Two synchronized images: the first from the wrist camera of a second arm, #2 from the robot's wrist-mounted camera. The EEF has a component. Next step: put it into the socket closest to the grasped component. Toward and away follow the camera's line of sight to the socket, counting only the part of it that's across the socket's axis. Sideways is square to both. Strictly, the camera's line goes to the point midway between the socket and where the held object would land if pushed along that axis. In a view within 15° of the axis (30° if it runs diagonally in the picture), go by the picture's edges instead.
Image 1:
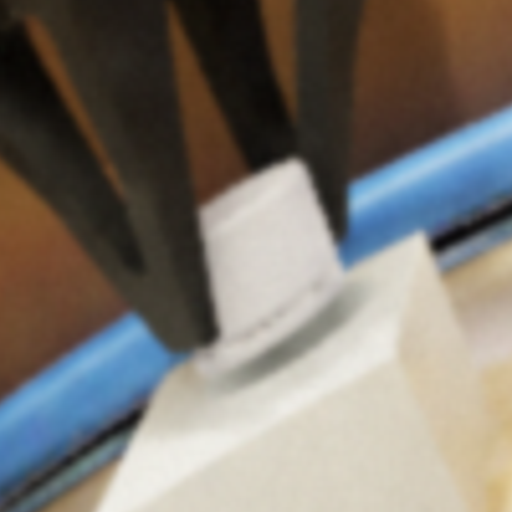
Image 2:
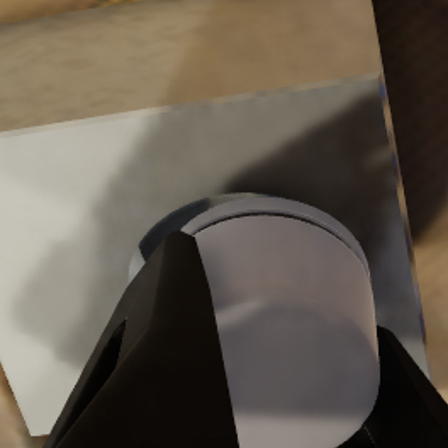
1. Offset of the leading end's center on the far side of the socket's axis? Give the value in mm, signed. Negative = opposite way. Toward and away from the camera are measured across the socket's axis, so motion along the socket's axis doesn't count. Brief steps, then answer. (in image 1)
Image 1: leading end at [272, 323], socket at [289, 335]
Image 2: leading end at [265, 280], socket at [246, 288]
Let g be the gap along the axis, d the offset away from image 1's camera, and s the offset downward in image 1
s ≈ 2.0 mm
In image 1 it looks 3.3 mm out along the axis: 0.98 g + 0.22 d = 3.3
In image 2 it looks 2.7 mm across the axis (right is positive): 0.88 d - 0.47 s = 2.7
Solving: g = 2.4 mm, d = 4.1 mm
So: 4.1
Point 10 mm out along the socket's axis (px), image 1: [266, 280]
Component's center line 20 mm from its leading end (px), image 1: [227, 213]
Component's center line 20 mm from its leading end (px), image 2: [262, 381]
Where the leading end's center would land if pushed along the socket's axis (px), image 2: [265, 269]
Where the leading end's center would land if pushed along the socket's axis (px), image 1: [277, 337]
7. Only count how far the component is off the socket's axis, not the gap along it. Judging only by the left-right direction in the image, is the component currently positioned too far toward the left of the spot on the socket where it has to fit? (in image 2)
No
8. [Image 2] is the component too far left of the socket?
no
